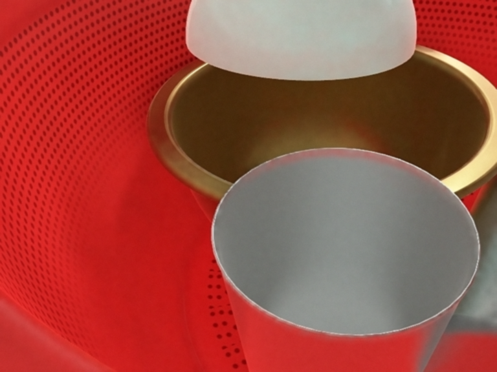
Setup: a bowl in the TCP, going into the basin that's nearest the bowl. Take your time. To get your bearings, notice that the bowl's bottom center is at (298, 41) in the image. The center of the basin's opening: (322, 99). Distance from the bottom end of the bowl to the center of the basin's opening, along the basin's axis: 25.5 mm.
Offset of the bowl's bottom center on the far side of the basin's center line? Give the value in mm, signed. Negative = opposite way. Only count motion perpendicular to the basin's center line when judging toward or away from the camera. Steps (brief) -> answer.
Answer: Bottom at (298, 41), basin at (322, 99)
Gap along the axis ≈ 25.5 mm
Pushed straight in, it lands at (298, 82)
Its miss has a component of 16.6 px farther from the camera
Scale that way ≈ 0.83 px/mm
Offset = 16.6 / 0.83 = 20.0 mm
Answer: 20.0
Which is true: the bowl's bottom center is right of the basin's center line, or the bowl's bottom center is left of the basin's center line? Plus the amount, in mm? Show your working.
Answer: Bottom at (298, 41), basin at (322, 99)
Gap along the axis ≈ 25.5 mm
Pushed straight in, it lands at (298, 82)
Its miss has a component of 24.9 px left
Scale that way ≈ 1.75 px/mm
Offset = 24.9 / 1.75 = 14.2 mm
Answer: 14.2 mm left
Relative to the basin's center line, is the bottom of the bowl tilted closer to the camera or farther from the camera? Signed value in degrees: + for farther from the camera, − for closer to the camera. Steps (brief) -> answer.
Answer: Bottom at (298, 41)
20 mm back along its center line: (300, 4)
If it were straight, that would be at (298, 5)
The difference has a component of 1.5 px farther from the camera
At about 0.65 px/mm, that's 1.5 / 0.65 = 2.3 mm
Its back end leans asin(2.3 / 20) = 7° that way, so its bottom points closer to the camera
Answer: -7
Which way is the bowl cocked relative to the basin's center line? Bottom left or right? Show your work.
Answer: Bottom at (298, 41)
20 mm back along its center line: (300, 4)
If it were straight, that would be at (298, 5)
The difference has a component of 1.6 px right
At about 1.87 px/mm, that's 1.6 / 1.87 = 0.9 mm
Its back end leans asin(0.9 / 20) = 3° that way, so its bottom points left
Answer: Left
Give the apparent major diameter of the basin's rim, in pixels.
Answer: 325
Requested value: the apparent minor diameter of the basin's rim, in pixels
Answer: 163
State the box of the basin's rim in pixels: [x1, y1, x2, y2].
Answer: [166, 37, 491, 200]
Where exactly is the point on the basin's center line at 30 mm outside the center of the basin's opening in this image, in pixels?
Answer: (324, 48)
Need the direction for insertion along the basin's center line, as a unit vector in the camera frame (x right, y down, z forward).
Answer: [0.05, 0.78, 0.63]
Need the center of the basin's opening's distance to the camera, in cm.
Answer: 28.7 cm
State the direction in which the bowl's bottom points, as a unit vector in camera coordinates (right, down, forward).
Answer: [0.00, 0.84, 0.54]
